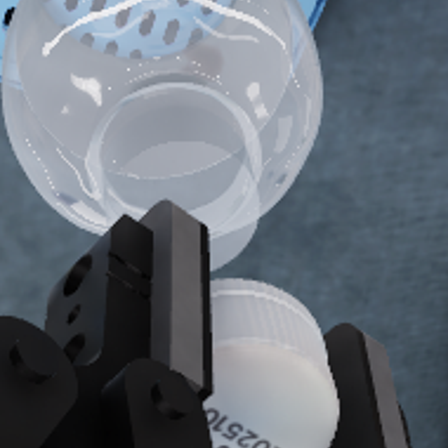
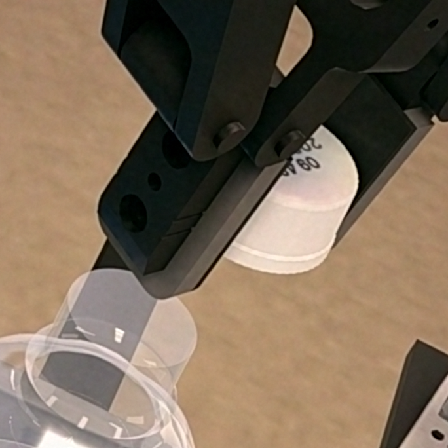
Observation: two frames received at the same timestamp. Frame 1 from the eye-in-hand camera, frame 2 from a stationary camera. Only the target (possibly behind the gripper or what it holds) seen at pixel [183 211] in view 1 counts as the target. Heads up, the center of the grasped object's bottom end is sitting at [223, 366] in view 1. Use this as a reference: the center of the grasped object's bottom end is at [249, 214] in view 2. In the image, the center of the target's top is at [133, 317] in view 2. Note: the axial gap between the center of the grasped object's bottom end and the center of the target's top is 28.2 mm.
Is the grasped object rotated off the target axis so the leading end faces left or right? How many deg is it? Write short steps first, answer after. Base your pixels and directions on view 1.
Leading end at [223, 366]
10 mm back along its center line: [232, 407]
If it were straight, that would be at [230, 408]
The difference has a component of 2.1 px right
At about 7.1 px/mm, that's 2.1 / 7.1 = 0.3 mm
Its tail end leans asin(0.3 / 10) = 2° that way, so its leading end points left
So: left, 2°

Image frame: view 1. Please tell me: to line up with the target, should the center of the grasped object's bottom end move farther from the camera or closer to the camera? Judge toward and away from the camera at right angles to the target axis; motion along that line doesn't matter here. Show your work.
View 1: leading end at [223, 366], target at [183, 211]
View 2: leading end at [249, 214], target at [133, 317]
Let g be the gap along the axis, d the offset away from view 1's camera, and s the offset to the right in view 1
s ≈ 1.9 mm
In view 1 it looks 23.3 mm out along the axis: 0.49 g + 0.87 d - 0.01 s = 23.3
In view 2 it looks 25.0 mm out along the axis: 0.78 g + 0.17 d + 0.6 s = 25.0
Solving: g = 28.2 mm, d = 10.9 mm
So: closer

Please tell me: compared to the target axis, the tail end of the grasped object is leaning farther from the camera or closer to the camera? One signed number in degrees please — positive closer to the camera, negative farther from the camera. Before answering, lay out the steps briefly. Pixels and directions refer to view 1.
If it were straight, the grasped object would be seen about 37° from end-on
It's seen about 36° from end-on
Its tail end leans 37 - 36 = 1° closer to the camera, so its leading end points farther from the camera
So: 1

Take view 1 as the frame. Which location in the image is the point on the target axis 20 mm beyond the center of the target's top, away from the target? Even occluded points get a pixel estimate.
[194, 278]

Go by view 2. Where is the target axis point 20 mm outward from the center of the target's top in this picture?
[173, 237]

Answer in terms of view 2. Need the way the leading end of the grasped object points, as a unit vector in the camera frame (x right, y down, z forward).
[-0.37, 0.69, 0.62]

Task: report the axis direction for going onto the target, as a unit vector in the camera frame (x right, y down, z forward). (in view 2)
[-0.38, 0.66, 0.64]

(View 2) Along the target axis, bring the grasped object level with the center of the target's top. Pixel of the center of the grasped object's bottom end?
[188, 327]

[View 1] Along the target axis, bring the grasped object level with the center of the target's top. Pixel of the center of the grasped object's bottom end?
[204, 265]
